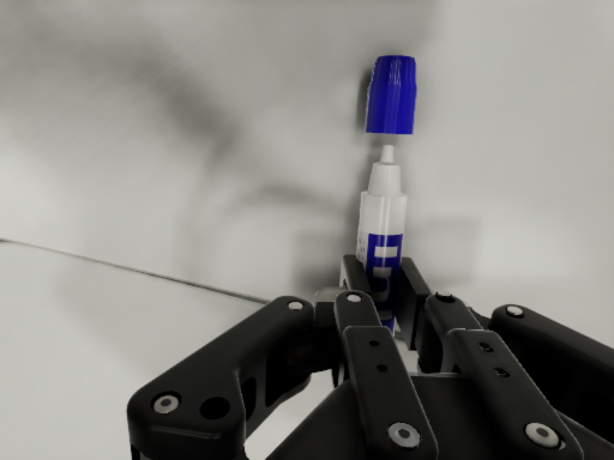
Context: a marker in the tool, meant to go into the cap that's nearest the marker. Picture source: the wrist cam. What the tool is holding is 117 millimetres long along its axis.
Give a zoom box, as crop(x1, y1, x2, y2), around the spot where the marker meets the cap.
crop(310, 110, 440, 240)
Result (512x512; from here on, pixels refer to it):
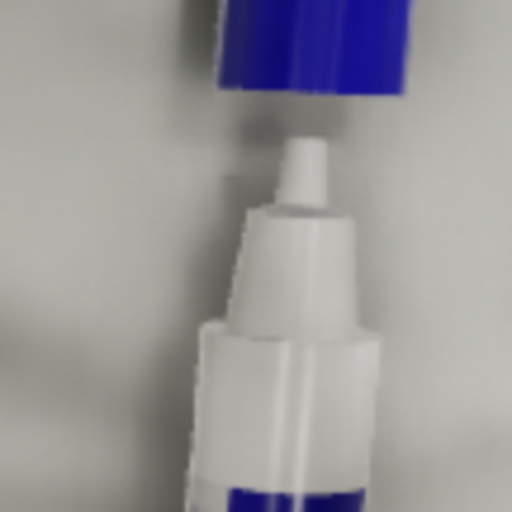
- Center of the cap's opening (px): (308, 92)
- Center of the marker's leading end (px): (306, 139)
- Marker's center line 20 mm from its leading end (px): (288, 346)
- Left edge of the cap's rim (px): (229, 88)
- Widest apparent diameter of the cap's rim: 157 px
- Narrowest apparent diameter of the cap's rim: 1 px
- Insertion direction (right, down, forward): [0.05, -0.97, -0.24]
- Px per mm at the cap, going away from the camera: 0.0
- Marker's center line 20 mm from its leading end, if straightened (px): (287, 346)
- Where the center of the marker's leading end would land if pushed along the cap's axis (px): (311, 92)
